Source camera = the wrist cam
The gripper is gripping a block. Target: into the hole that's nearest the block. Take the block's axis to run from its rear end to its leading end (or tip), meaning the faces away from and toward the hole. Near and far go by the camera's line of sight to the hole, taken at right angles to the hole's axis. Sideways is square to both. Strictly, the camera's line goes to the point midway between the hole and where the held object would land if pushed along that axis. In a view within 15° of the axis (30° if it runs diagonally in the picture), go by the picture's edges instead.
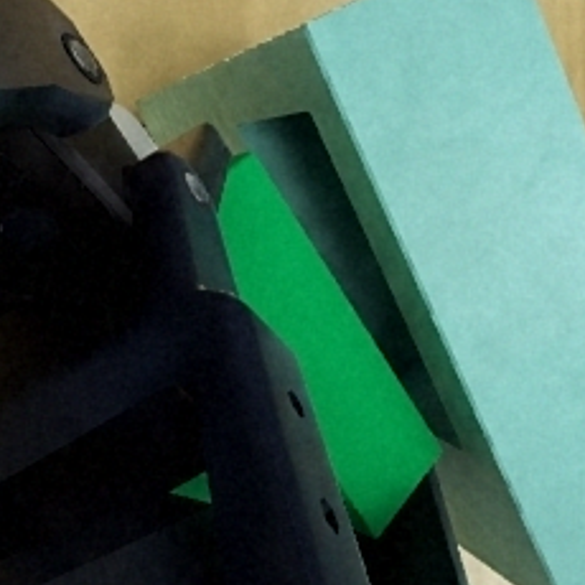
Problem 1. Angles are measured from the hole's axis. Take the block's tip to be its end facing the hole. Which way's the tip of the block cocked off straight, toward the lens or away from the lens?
Away

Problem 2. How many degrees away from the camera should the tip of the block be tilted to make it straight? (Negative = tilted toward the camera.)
-7°

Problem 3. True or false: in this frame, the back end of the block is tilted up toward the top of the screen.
False

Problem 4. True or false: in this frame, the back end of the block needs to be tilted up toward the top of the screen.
True
